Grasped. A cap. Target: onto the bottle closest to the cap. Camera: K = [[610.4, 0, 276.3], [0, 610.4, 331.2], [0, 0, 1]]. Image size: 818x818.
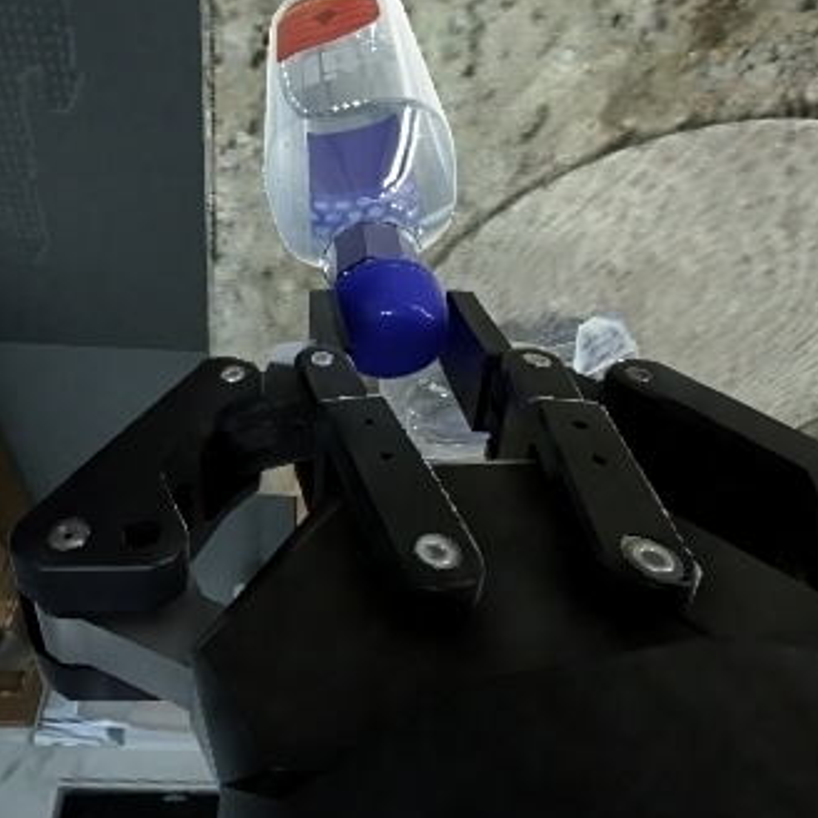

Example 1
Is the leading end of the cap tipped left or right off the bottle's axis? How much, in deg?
left, 1 degree

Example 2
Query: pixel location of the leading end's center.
(384, 296)

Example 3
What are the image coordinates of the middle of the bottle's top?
(376, 290)

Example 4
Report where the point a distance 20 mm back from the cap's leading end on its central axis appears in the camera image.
(393, 348)

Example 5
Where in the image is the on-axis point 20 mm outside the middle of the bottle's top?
(384, 340)

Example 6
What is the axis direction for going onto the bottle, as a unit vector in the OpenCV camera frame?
[0.01, -0.72, 0.70]

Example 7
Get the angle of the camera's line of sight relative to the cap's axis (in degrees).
44 degrees

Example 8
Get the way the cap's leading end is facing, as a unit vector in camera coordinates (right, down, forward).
[-0.01, -0.72, 0.70]

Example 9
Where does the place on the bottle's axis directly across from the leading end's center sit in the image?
(377, 297)
